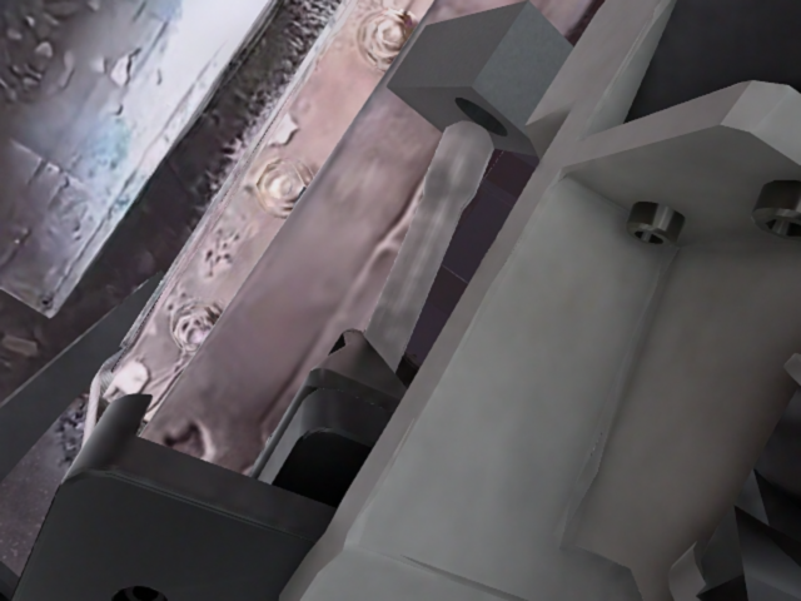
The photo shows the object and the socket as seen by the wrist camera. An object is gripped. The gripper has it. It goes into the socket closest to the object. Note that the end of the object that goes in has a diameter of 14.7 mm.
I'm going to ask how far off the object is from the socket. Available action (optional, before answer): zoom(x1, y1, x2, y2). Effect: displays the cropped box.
zoom(300, 50, 590, 340)
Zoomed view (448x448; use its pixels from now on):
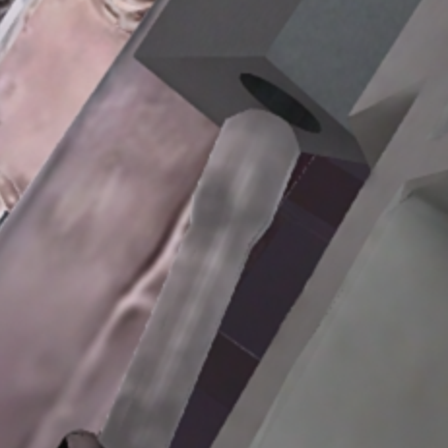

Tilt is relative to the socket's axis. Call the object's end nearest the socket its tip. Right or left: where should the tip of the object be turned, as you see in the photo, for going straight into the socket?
right

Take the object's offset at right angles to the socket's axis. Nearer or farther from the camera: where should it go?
nearer

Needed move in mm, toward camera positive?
4.1 mm

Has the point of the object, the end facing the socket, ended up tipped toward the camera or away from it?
Away from it

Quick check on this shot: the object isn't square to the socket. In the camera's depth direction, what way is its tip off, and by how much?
Away from the camera, 13.5°

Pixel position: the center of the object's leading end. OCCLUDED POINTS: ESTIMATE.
(267, 124)

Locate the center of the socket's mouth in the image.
(280, 103)

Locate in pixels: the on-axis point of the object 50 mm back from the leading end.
(163, 372)

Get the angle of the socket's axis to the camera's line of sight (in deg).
76.6 degrees

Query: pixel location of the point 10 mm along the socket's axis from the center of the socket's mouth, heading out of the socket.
(248, 150)

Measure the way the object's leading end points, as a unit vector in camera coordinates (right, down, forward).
[0.38, -0.91, 0.15]

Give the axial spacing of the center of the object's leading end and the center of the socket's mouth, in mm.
3.4 mm

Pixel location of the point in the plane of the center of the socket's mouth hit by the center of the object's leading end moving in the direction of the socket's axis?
(278, 108)

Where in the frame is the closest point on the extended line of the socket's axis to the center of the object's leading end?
(269, 119)

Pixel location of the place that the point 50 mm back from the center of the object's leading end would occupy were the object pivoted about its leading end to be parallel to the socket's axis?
(114, 349)
